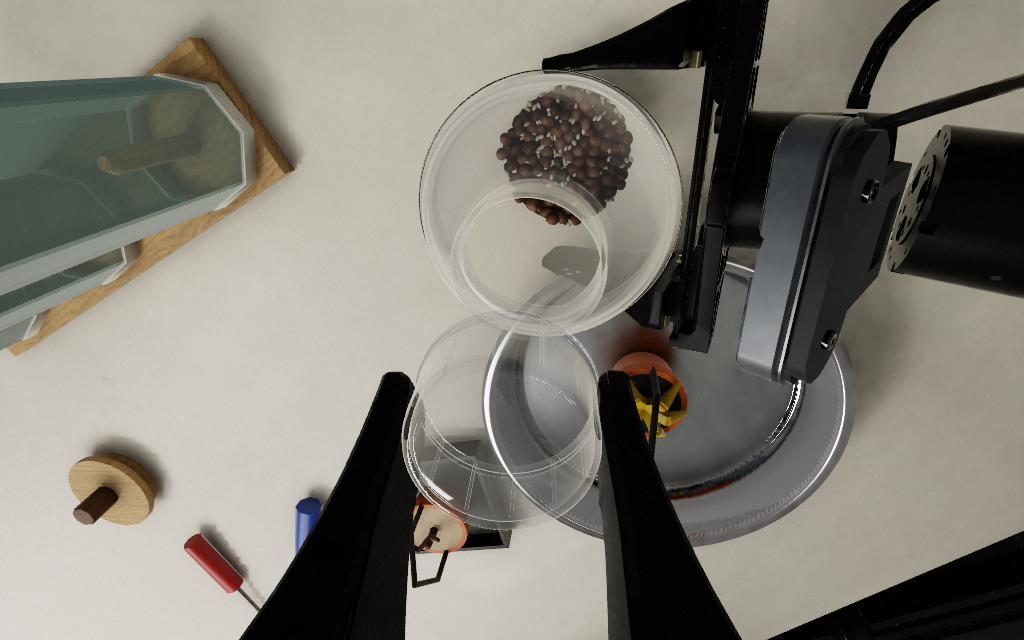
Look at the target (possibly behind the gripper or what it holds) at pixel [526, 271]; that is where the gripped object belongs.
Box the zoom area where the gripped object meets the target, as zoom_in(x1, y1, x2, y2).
zoom_in(230, 80, 790, 640)
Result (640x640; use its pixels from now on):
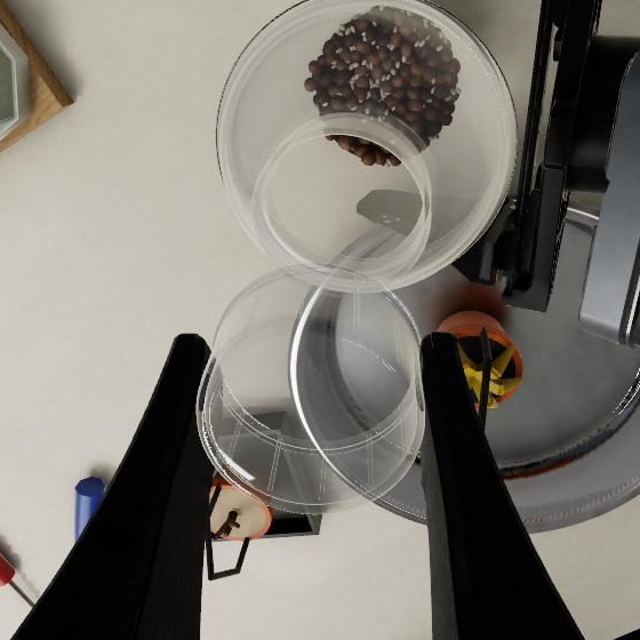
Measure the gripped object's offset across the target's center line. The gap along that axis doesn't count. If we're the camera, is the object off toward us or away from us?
away from us
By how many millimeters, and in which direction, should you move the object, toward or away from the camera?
27.6 mm toward the camera
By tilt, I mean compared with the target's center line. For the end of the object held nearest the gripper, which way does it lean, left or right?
right
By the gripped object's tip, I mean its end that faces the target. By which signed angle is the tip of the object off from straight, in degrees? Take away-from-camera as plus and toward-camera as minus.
+6°
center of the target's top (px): (339, 219)
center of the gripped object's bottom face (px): (317, 360)
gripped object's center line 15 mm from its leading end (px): (312, 397)
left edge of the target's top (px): (252, 193)
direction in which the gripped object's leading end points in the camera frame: [0.06, -0.37, 0.93]
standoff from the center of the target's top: 15.7 mm
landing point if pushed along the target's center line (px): (327, 324)
